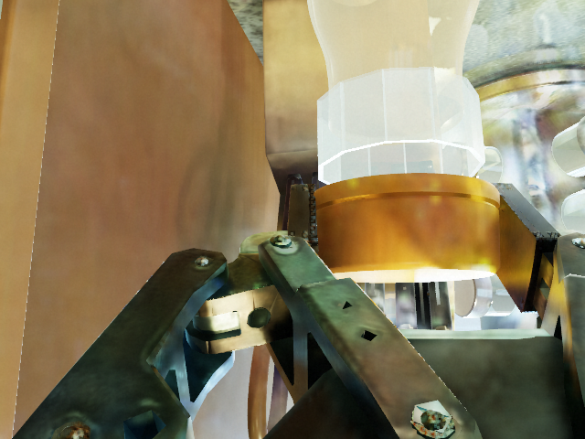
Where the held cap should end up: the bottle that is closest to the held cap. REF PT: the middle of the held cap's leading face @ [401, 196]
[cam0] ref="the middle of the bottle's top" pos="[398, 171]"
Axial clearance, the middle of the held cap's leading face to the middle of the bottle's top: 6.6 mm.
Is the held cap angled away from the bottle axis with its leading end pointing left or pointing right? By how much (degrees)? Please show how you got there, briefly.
Leading end at [401, 196]
20 mm back along its center line: [403, 264]
If it were straight, that would be at [405, 263]
The difference has a component of 2.4 px left
At about 3.56 px/mm, that's 2.4 / 3.56 = 0.7 mm
Its back end leans asin(0.7 / 20) = 2° that way, so its leading end points right
Answer: right, 2 degrees
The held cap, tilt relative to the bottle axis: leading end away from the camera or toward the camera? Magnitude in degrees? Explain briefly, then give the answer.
If it were straight, the held cap would be seen about 74° from end-on
It's seen about 77° from end-on
Its back end leans 77 - 74 = 3° away from the camera, so its leading end points toward the camera
Answer: toward, 3 degrees
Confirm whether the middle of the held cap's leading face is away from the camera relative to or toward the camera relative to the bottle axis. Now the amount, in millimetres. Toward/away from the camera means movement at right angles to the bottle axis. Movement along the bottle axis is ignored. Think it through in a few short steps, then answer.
Leading end at [401, 196], bottle at [398, 171]
Gap along the axis ≈ 6.6 mm
Pushed straight on, it lands at [399, 175]
Its miss has a component of 3.6 px away from the camera
Scale that way ≈ 1.09 px/mm
Offset = 3.6 / 1.09 = 3.3 mm
Answer: away, 3.3 mm
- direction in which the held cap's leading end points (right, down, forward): [0.01, -0.98, 0.19]
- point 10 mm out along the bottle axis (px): [400, 204]
